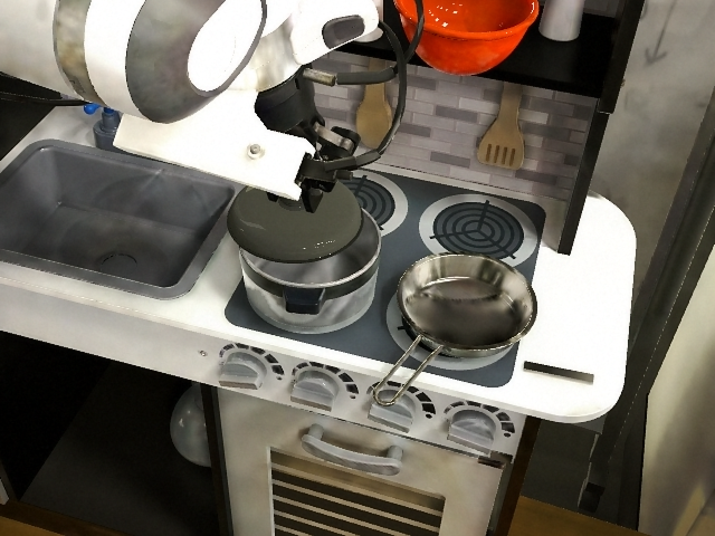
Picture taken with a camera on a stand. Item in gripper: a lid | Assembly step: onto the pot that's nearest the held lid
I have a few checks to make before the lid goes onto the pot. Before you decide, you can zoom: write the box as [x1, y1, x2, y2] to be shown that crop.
[140, 90, 470, 420]
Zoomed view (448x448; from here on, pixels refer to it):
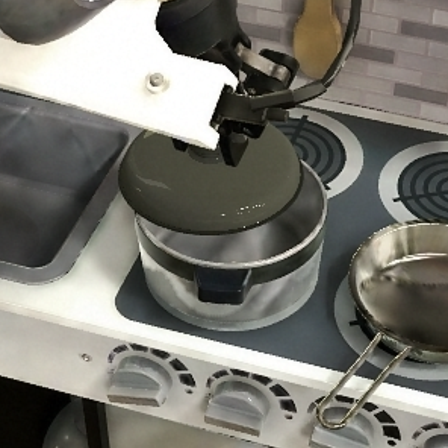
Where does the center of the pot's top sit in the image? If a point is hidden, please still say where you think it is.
(231, 198)
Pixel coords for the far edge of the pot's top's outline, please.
(230, 138)
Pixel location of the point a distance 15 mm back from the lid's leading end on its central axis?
(211, 157)
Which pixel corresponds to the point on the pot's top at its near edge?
(232, 266)
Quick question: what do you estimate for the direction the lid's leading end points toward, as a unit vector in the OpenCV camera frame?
[-0.03, 0.74, 0.67]
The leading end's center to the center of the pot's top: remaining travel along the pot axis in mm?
1.9 mm
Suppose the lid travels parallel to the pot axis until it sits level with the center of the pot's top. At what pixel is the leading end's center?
(211, 177)
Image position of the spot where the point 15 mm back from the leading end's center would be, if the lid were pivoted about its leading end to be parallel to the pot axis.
(211, 157)
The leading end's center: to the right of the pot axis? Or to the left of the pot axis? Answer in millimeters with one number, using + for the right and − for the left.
-12.9
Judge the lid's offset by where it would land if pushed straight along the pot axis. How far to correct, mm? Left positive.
-12.9 mm
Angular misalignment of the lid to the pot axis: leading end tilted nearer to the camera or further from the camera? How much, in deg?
1° nearer
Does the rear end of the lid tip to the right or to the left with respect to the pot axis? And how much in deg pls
0°
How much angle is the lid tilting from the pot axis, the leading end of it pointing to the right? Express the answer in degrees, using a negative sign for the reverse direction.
0
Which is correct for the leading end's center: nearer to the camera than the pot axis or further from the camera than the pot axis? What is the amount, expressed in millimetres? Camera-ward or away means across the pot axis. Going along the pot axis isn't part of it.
20.9 mm further
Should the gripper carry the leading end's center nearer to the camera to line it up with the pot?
yes
